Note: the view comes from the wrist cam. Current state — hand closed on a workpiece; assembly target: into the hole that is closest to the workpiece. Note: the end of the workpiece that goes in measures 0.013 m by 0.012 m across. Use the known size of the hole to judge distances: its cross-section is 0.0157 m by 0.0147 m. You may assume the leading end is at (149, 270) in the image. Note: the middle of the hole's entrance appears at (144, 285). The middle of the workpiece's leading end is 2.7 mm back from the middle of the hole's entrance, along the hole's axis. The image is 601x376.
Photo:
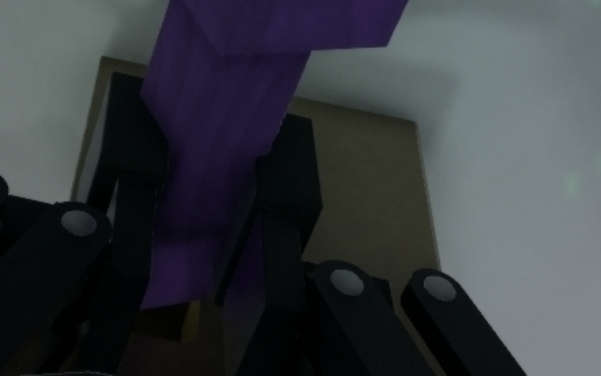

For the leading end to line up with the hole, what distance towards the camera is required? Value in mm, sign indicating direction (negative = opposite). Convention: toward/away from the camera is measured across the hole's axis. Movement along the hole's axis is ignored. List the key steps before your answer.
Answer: Leading end at (149, 270), hole at (144, 285)
Gap along the axis ≈ 2.7 mm
Pushed straight in, it lands at (145, 284)
Its miss has a component of 1.8 px further from the camera
Scale that way ≈ 5.81 px/mm
Offset = 1.8 / 5.81 = 0.3 mm
So: 0.3

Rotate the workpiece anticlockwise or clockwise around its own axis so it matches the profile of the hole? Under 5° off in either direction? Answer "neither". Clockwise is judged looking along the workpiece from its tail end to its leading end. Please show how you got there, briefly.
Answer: Across its leading end, its midline runs from (105, 276) to (190, 263)
Matched to the hole, that would run from (103, 258) to (194, 281)
So it's rolled about 28° anticlockwise
So: Clockwise

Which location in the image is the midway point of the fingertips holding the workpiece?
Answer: (192, 136)

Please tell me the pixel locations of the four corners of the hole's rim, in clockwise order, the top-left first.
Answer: (96, 231), (203, 253), (197, 345), (79, 322)

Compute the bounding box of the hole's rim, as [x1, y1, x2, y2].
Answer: [79, 231, 203, 345]

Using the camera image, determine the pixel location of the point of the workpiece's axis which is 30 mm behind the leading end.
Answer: (216, 89)

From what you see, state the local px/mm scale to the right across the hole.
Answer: 7.8

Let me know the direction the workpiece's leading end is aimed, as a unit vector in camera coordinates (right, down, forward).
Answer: [-0.27, 0.78, 0.56]

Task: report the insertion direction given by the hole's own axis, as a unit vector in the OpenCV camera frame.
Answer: [-0.21, 0.80, 0.57]

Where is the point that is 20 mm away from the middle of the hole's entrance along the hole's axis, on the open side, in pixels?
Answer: (176, 171)

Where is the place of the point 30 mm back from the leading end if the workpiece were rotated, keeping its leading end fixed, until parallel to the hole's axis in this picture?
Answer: (199, 86)
